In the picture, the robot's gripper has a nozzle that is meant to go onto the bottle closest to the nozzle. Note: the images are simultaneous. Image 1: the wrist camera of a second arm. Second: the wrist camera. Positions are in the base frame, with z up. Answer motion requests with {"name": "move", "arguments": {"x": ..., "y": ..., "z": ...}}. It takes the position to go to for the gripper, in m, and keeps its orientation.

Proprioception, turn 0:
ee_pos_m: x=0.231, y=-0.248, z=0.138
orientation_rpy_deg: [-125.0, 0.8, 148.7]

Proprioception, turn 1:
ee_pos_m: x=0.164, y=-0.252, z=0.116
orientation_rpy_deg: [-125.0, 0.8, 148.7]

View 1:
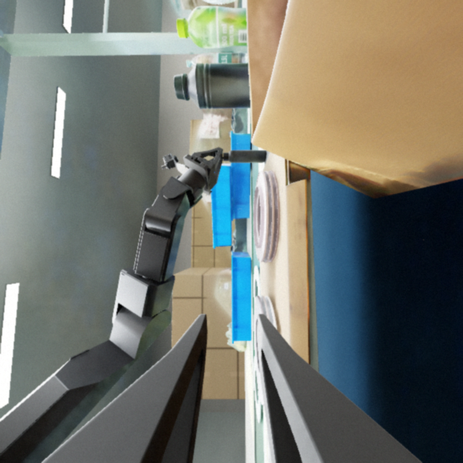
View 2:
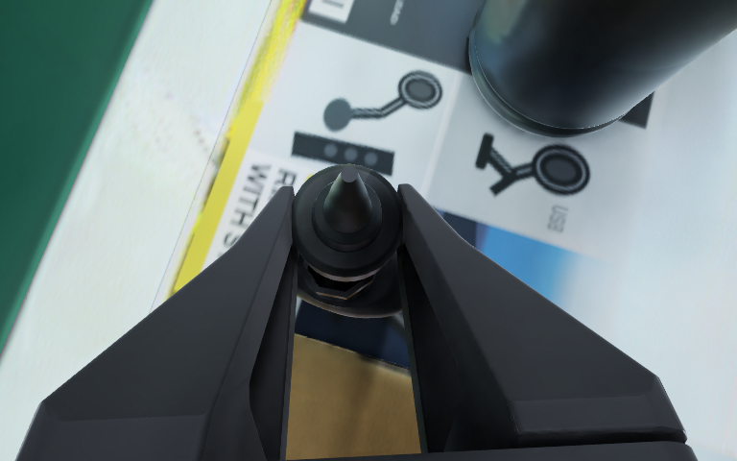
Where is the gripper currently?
x=0.164, y=-0.252, z=0.116
